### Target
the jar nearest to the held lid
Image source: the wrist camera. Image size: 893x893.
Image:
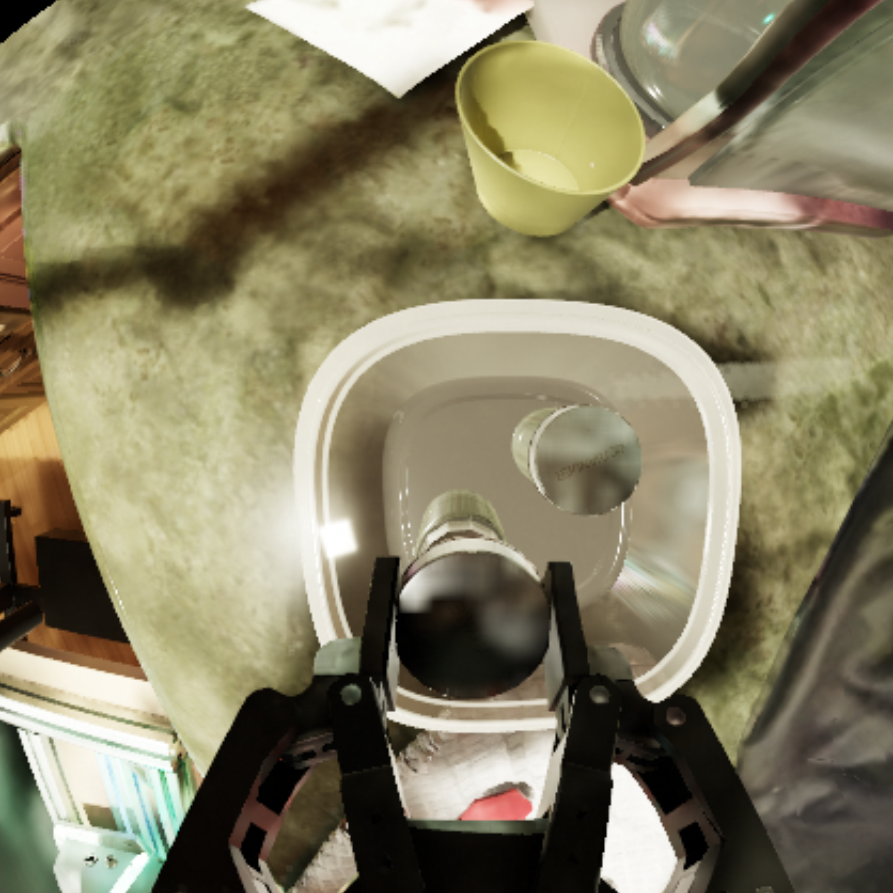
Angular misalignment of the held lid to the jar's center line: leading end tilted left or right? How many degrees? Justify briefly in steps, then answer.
Leading end at (471, 610)
10 mm back along its center line: (471, 623)
If it were straight, that would be at (472, 624)
The difference has a component of 0.6 px left
At about 3.68 px/mm, that's 0.6 / 3.68 = 0.2 mm
Its rear end leans asin(0.2 / 10) = 1° that way, so its leading end points right
Final answer: Right, 1°

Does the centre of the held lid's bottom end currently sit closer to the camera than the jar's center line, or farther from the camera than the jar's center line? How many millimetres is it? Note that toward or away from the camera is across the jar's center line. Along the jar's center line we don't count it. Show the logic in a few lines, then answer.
Leading end at (471, 610), jar at (463, 571)
Gap along the axis ≈ 57.2 mm
Pushed straight on, it lands at (465, 556)
Its miss has a component of 15.7 px closer to the camera
Scale that way ≈ 2.41 px/mm
Offset = 15.7 / 2.41 = 6.5 mm
Final answer: Closer, 6.5 mm

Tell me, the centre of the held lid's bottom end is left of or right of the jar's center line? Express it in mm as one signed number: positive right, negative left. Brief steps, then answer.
Leading end at (471, 610), jar at (463, 571)
Gap along the axis ≈ 57.2 mm
Pushed straight on, it lands at (465, 556)
Its miss has a component of 3.8 px right
Scale that way ≈ 2.52 px/mm
Offset = 3.8 / 2.52 = 1.5 mm
Final answer: +1.5

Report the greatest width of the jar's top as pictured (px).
93 px

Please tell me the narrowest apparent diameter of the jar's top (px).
88 px

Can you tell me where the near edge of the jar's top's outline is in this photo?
(459, 525)

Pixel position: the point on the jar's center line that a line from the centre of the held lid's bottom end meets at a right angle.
(467, 631)
